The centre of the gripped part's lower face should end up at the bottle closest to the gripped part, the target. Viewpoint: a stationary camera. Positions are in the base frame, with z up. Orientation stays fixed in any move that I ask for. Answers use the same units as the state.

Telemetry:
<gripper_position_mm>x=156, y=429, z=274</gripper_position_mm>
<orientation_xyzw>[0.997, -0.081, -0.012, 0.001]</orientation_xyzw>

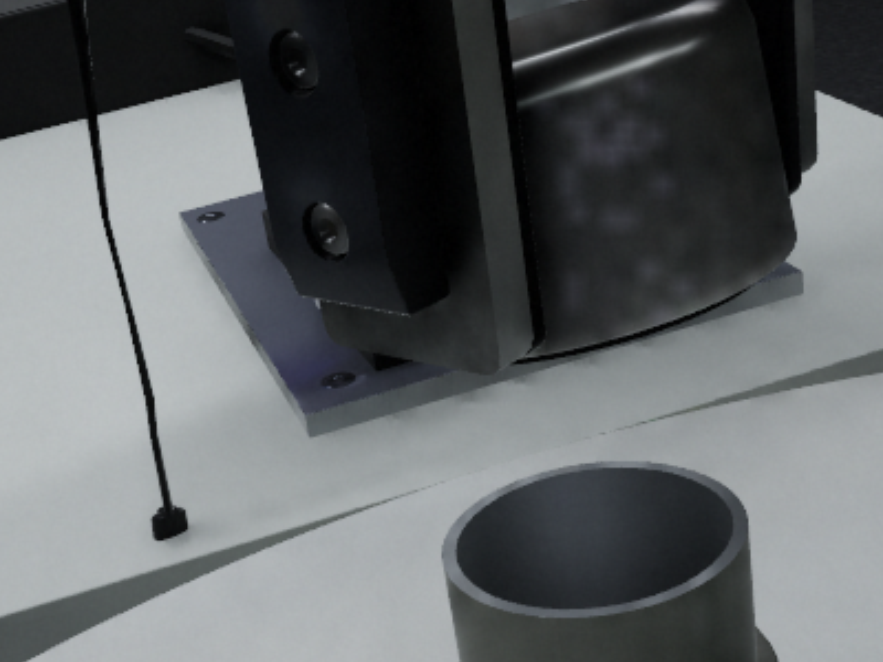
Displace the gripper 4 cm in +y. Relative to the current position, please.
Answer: x=0, y=40, z=0
